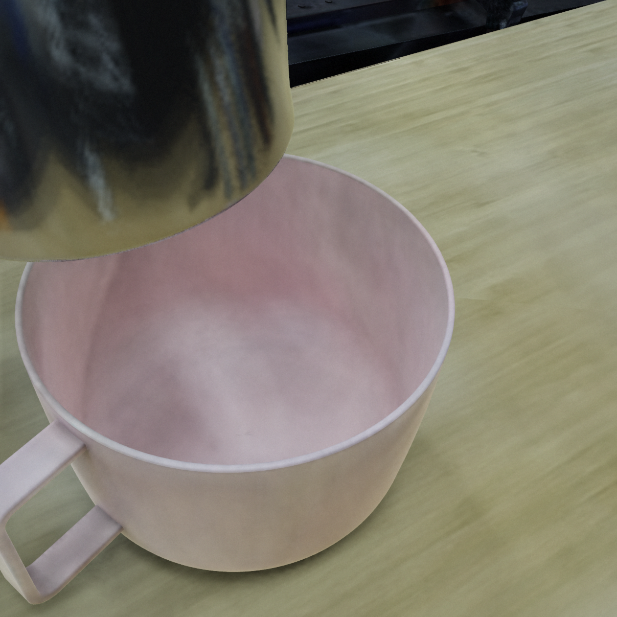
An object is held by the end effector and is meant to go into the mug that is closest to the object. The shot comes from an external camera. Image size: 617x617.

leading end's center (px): (109,145)
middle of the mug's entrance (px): (239,279)
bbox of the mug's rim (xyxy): [21, 154, 448, 464]
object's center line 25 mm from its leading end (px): (70,23)

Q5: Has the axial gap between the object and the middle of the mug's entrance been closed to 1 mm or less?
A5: no
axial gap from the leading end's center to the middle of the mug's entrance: 63.3 mm
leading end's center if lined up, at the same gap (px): (233,85)
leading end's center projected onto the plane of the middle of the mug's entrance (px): (146,342)
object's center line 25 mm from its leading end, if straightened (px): (87,27)

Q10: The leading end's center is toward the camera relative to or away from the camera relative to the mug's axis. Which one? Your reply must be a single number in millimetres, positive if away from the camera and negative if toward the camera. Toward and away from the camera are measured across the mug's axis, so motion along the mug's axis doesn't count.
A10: -19.9

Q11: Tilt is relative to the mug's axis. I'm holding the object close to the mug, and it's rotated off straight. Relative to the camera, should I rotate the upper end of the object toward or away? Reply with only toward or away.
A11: toward

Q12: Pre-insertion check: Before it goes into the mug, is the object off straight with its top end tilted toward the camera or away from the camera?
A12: Its top end is tilted 5.1° away from the camera.

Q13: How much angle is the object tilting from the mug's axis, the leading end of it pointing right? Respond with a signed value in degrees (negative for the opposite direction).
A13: 7.1
